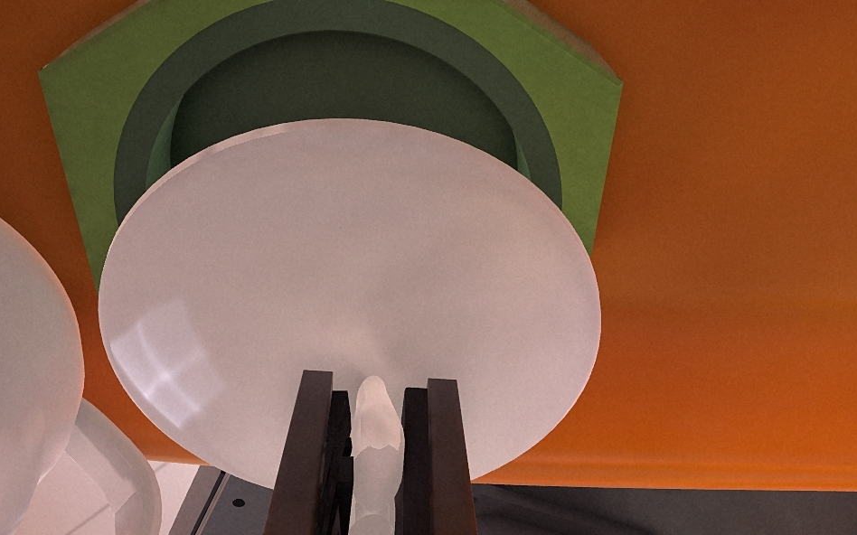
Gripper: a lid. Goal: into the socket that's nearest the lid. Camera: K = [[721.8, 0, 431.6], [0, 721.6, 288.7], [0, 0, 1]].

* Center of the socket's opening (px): (343, 226)
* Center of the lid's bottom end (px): (356, 338)
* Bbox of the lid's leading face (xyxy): [104, 115, 598, 483]
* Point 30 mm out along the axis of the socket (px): (336, 314)

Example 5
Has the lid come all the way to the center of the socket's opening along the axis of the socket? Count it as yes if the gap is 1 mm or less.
No
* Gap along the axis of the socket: 37.5 mm
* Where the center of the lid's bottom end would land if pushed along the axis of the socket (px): (361, 222)

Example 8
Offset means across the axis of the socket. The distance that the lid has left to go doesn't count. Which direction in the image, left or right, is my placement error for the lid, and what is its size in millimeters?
Right, 3.4 mm

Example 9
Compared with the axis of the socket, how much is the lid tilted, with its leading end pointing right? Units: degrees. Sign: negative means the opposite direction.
+1

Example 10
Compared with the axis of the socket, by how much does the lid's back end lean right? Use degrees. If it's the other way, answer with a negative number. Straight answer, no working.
-1

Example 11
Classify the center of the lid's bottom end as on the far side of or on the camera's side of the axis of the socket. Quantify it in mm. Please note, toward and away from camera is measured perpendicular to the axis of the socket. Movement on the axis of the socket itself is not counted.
1.0 mm to the camera's side

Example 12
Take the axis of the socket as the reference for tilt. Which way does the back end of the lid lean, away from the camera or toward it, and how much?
Away from the camera, 5 degrees.

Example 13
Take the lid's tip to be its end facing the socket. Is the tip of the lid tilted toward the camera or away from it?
toward
